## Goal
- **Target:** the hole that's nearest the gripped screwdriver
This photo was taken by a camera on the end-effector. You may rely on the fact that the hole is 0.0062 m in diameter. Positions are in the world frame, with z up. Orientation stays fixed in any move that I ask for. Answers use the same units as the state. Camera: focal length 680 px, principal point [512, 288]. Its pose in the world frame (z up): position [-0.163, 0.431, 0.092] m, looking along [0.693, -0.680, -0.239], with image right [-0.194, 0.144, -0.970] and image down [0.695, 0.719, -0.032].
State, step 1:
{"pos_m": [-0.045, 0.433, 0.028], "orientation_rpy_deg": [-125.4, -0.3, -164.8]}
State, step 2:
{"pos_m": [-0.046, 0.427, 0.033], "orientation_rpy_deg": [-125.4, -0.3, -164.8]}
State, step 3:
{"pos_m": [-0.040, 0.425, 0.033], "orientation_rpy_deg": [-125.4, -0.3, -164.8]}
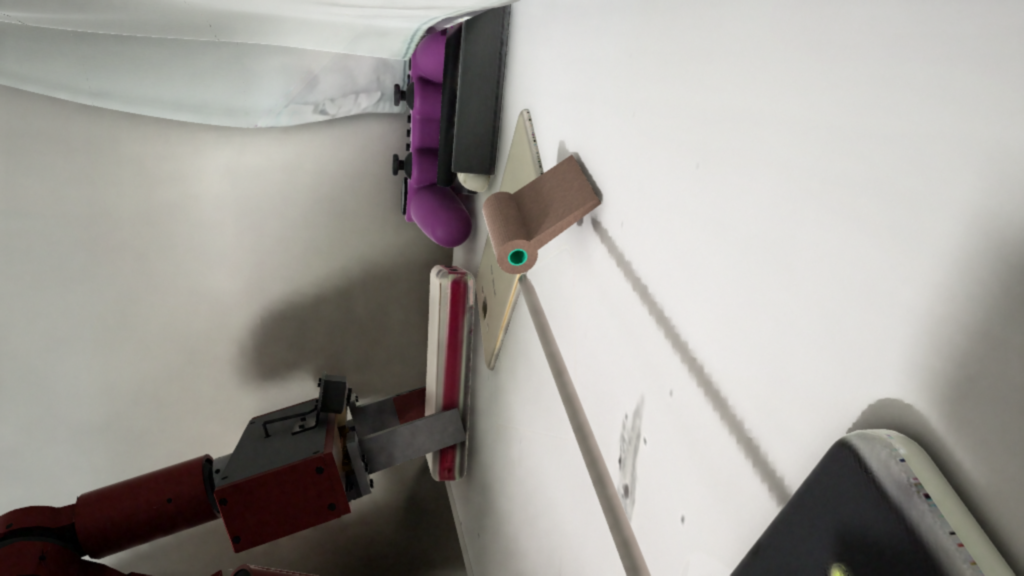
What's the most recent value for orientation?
[-125.4, -0.3, -164.8]
